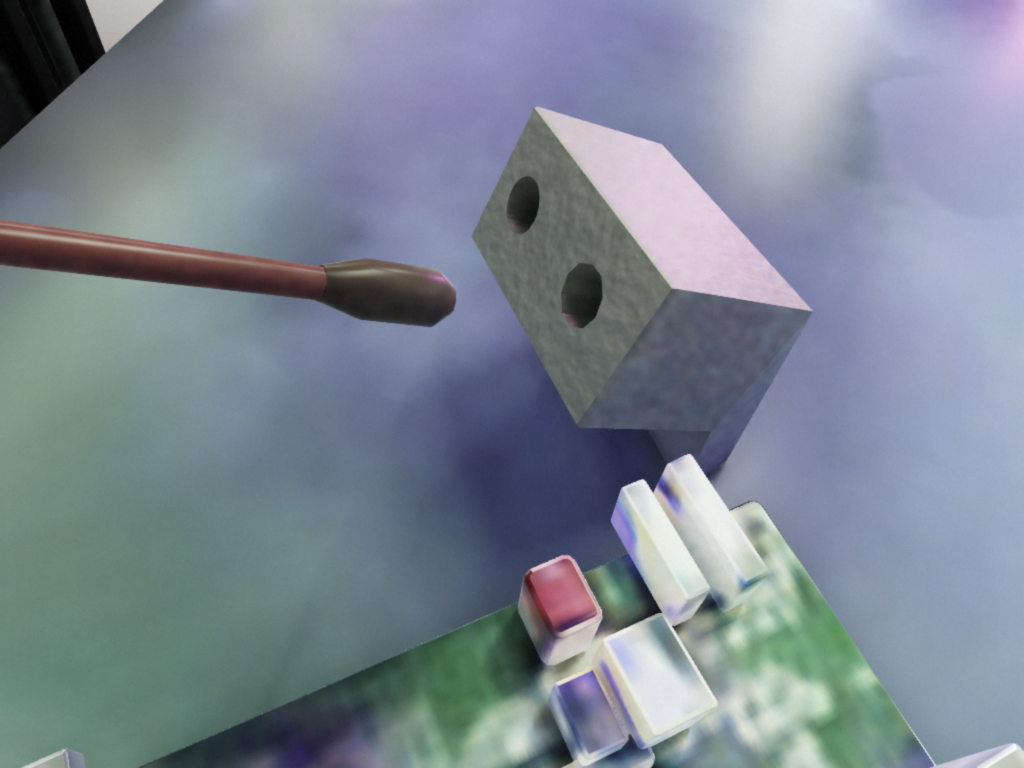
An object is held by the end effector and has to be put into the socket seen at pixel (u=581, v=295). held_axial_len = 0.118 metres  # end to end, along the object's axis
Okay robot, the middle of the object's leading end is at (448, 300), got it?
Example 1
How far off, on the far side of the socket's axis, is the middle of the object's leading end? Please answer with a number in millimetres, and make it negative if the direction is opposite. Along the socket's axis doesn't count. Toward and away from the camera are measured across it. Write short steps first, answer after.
Leading end at (448, 300), socket at (581, 295)
Gap along the axis ≈ 32.4 mm
Pushed straight in, it lands at (611, 320)
Its miss has a component of 33.8 px nearer to the camera
Scale that way ≈ 3.58 px/mm
Offset = 33.8 / 3.58 = 9.4 mm
Answer: -9.4
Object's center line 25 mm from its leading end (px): (283, 278)
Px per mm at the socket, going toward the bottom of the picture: 5.5
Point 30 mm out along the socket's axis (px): (436, 274)
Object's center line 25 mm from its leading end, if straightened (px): (284, 279)
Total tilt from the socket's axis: 1 degree
